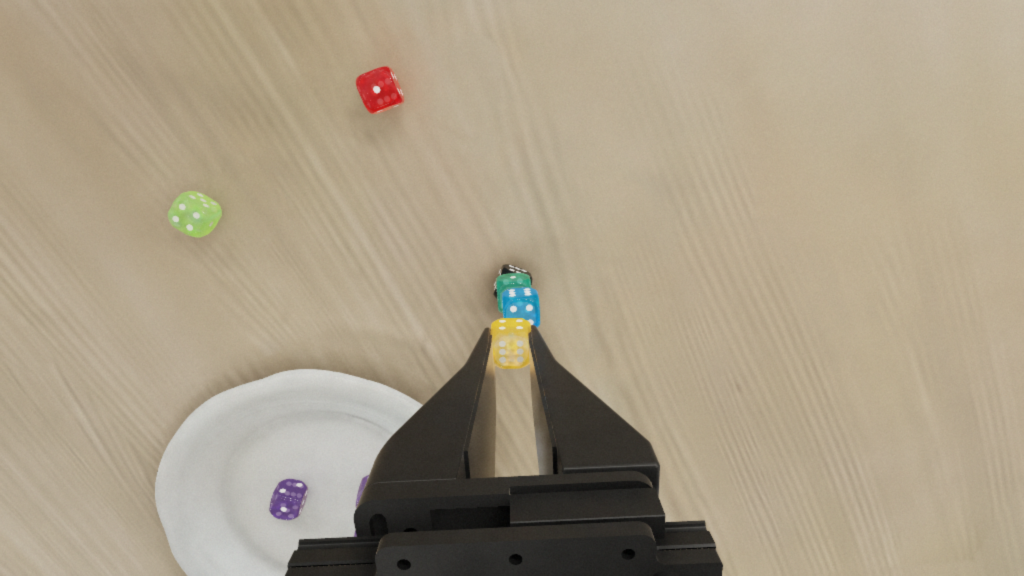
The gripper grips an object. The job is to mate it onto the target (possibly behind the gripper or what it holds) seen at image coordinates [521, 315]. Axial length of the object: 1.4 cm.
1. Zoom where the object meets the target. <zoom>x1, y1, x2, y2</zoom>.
<zoom>470, 260, 590, 380</zoom>
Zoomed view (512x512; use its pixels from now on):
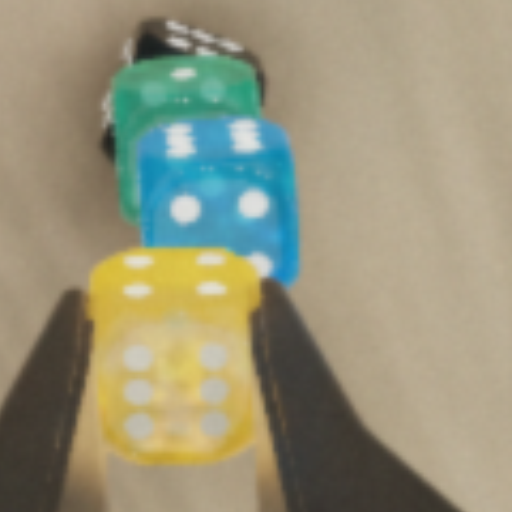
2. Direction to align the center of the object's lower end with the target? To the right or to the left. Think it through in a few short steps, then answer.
Leading end at (176, 317), target at (220, 238)
Gap along the axis ≈ 8.0 mm
Pushed straight on, it lands at (172, 282)
Its miss has a component of 53.2 px to the left
Scale that way ≈ 11.34 px/mm
Offset = 53.2 / 11.34 = 4.7 mm
=> right
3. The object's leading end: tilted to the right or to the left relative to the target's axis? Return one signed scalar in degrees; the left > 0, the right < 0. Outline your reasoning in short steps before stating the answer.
Leading end at (176, 317)
10 mm back along its center line: (176, 369)
If it were straight, that would be at (180, 366)
The difference has a component of 4.7 px to the left
At about 12.39 px/mm, that's 4.7 / 12.39 = 0.4 mm
Its back end leans asin(0.4 / 10) = 2° that way, so its leading end points to the right
=> -2
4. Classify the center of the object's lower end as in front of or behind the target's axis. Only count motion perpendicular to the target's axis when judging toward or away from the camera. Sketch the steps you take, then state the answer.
Leading end at (176, 317), target at (220, 238)
Gap along the axis ≈ 8.0 mm
Pushed straight on, it lands at (172, 282)
Its miss has a component of 37.9 px away from the viewer
Scale that way ≈ 10.56 px/mm
Offset = 37.9 / 10.56 = 3.6 mm
=> behind
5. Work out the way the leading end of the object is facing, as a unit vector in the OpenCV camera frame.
[0.00, -0.33, 0.94]
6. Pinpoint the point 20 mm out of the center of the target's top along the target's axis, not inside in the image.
(235, 328)
